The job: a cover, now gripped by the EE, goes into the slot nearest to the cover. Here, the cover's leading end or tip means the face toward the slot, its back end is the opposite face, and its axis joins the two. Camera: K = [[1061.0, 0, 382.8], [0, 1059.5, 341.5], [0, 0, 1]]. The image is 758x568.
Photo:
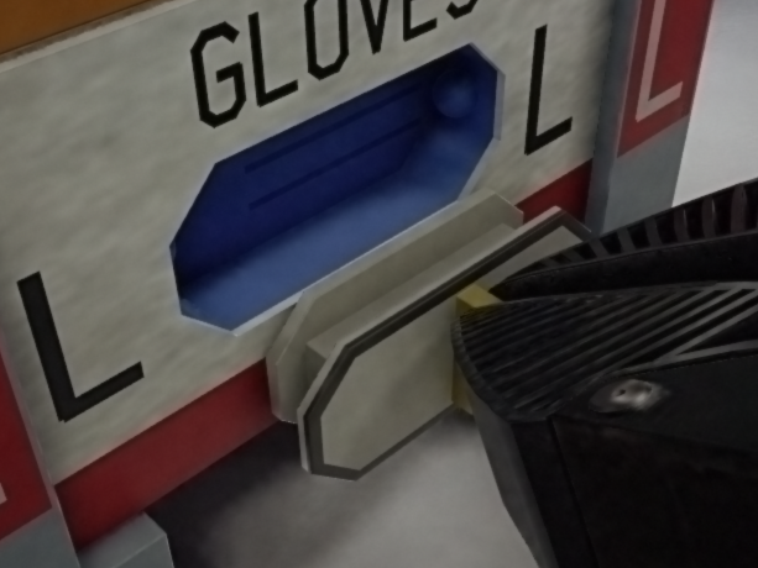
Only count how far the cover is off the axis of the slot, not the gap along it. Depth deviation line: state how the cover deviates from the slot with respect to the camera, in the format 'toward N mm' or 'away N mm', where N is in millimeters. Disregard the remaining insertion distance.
away 21.3 mm
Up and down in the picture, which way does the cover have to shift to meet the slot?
Up
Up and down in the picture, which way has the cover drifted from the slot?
Down
